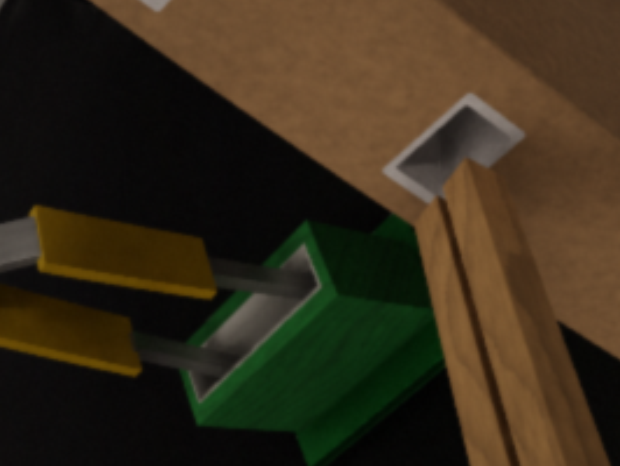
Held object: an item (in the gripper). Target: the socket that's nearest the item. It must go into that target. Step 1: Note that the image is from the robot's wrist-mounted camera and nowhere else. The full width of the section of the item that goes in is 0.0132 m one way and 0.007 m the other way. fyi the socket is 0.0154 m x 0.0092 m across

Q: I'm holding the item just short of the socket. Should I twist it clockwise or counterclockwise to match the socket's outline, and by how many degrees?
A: Clockwise, 7 degrees.
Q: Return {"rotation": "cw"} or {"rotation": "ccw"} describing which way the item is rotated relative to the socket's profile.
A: {"rotation": "ccw"}
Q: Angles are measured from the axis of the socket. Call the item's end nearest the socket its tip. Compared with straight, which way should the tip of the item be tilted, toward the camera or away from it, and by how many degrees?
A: Toward the camera, 7°
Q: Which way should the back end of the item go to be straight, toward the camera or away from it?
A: Away from the camera, by 7°.
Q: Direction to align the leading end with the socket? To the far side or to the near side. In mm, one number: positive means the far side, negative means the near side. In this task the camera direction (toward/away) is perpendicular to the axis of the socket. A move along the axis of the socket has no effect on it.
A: -2.2
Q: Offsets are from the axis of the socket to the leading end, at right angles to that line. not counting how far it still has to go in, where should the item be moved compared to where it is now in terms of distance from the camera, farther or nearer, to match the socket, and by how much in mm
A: nearer, 2.2 mm
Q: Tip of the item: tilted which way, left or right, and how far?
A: 7° to the left
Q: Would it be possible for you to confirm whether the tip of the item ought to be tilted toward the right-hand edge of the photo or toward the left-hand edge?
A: It ought to be tilted toward the right-hand edge.
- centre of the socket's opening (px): (453, 153)
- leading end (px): (458, 200)
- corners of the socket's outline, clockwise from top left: (394, 167), (466, 104), (512, 138), (440, 199)
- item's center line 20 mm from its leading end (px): (483, 284)
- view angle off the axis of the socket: 38°
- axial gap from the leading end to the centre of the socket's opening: 8.2 mm
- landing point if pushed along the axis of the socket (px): (456, 164)
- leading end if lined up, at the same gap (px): (455, 188)
